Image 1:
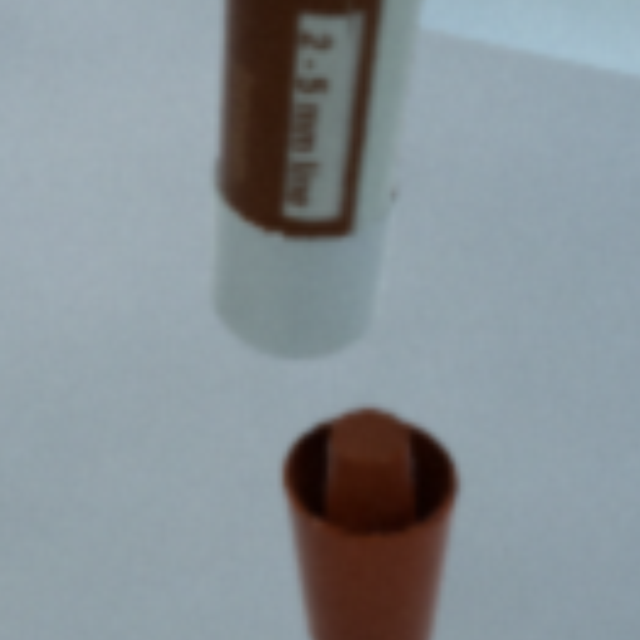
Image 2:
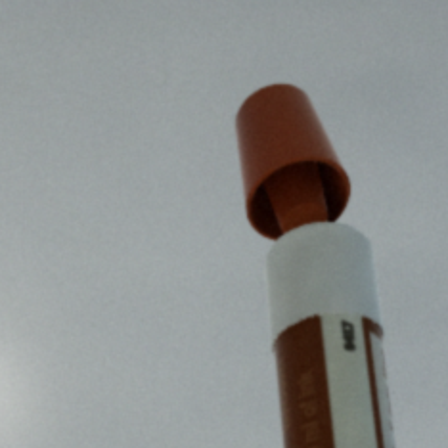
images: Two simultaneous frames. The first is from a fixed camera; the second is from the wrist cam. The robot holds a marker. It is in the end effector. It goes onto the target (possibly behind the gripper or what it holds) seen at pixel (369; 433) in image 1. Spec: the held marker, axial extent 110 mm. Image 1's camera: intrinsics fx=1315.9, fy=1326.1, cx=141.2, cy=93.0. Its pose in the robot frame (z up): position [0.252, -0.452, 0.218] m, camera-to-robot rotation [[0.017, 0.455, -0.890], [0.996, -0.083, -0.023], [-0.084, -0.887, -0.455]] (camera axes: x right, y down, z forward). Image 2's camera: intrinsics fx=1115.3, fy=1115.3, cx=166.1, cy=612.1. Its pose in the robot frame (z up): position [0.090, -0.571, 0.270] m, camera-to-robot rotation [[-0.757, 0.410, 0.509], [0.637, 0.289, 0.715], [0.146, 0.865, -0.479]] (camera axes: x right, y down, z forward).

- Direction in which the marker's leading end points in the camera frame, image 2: [-0.05, -0.94, 0.33]
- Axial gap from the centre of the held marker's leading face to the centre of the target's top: 16 mm
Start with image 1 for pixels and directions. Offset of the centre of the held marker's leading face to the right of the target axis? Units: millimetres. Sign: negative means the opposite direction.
-8
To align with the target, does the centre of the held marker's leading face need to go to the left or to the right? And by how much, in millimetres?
Right, 8 mm
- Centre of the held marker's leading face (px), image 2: (317, 254)
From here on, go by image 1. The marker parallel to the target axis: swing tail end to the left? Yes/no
Yes
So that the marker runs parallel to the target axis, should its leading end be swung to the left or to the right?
Right
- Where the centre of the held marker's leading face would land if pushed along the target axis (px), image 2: (298, 188)
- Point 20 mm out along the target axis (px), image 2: (329, 306)
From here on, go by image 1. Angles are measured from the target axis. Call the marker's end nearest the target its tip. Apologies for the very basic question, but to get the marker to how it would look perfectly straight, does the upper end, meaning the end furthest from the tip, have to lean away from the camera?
Yes
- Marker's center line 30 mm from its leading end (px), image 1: (314, 64)
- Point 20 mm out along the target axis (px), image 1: (368, 278)
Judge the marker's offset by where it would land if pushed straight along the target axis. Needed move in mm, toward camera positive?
2 mm
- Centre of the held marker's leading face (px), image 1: (293, 298)
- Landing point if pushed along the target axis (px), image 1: (298, 417)
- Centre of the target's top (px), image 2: (304, 223)
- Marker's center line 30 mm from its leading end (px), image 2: (335, 417)
